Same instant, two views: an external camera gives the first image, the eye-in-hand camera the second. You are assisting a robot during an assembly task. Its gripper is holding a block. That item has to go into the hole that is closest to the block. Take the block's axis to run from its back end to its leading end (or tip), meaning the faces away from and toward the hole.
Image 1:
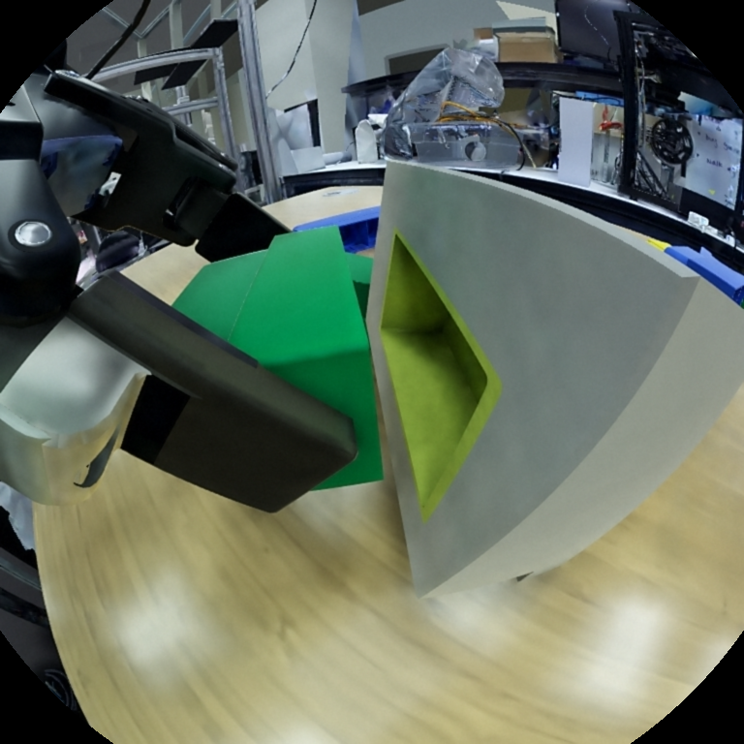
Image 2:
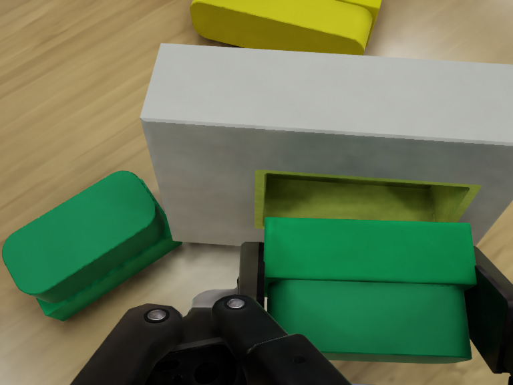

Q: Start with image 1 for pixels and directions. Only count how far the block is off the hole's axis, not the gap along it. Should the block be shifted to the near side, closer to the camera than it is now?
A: No
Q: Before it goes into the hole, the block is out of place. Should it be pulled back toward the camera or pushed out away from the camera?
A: Pushed out
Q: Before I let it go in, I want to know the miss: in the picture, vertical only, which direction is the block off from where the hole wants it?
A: Up
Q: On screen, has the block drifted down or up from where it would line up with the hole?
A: Up
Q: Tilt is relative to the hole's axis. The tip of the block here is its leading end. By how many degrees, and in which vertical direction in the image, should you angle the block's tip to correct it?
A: 11° down
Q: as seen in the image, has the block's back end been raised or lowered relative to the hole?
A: it's been lowered.
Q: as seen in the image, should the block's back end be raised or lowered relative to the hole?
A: it should be raised.
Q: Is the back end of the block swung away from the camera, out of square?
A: Yes
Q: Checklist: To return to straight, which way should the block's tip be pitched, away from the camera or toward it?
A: The tip should be pitched 4° away from the camera.
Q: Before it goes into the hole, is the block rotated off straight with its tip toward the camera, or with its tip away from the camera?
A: It's rotated with its tip toward the camera.
